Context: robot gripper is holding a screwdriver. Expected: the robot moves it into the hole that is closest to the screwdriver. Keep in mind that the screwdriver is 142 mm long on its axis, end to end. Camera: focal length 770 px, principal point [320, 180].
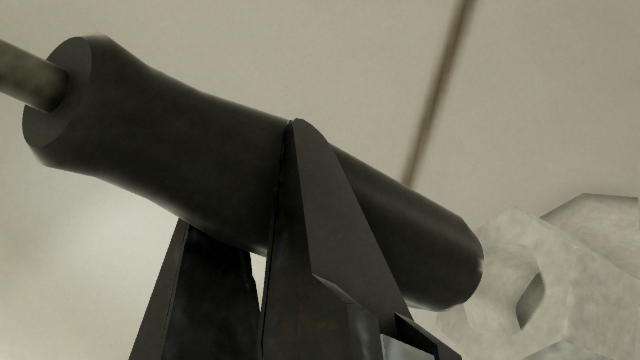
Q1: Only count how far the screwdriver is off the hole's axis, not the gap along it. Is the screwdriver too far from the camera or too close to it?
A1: Too close to the camera, by 5.6 mm.
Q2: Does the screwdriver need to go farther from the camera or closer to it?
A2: Farther from the camera, by 5.6 mm.
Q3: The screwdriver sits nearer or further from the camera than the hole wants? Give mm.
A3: Nearer, 5.6 mm.
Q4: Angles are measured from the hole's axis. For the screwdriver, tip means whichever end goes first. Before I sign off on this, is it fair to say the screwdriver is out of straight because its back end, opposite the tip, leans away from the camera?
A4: No
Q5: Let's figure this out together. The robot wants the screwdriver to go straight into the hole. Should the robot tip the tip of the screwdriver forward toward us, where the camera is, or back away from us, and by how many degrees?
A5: Forward toward us, 6.3 degrees.
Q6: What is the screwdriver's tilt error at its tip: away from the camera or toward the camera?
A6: The tip is off by 6.3° away from the camera.
